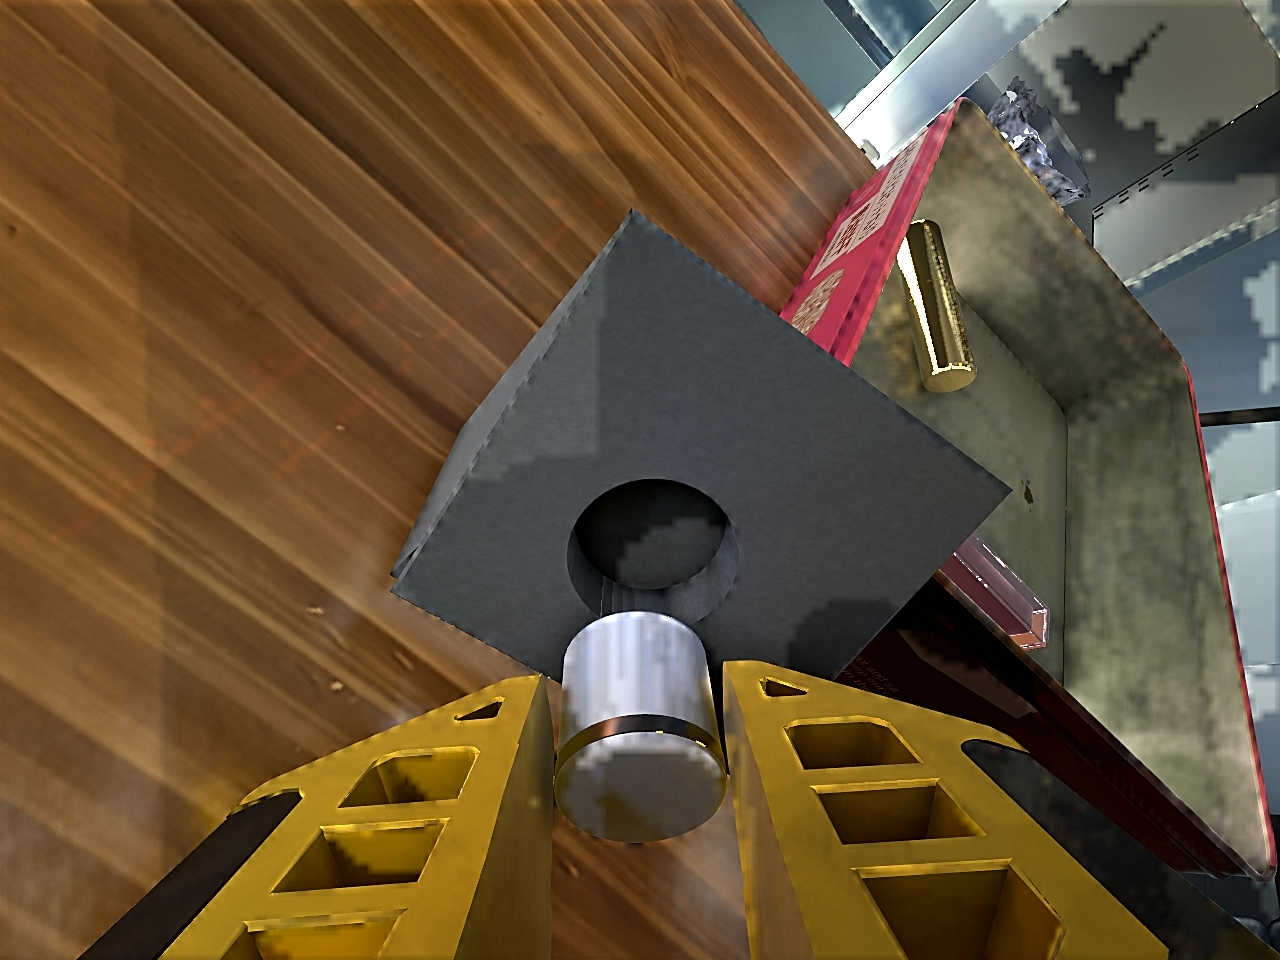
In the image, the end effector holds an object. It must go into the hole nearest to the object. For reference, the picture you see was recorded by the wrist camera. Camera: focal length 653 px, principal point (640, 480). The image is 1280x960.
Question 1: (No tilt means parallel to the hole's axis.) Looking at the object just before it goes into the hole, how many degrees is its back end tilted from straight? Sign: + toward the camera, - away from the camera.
-11.8°
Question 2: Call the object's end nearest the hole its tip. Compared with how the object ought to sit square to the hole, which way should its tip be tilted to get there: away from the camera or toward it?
Away from the camera
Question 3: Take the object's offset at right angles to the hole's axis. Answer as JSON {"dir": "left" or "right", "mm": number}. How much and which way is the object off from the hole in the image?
{"dir": "left", "mm": 3.3}
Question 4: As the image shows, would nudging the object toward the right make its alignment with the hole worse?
No
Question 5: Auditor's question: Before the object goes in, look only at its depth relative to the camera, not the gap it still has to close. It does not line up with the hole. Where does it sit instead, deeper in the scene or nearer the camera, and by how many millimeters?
Deeper in the scene, 15.8 mm
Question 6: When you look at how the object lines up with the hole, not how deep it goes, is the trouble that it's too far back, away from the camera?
Yes
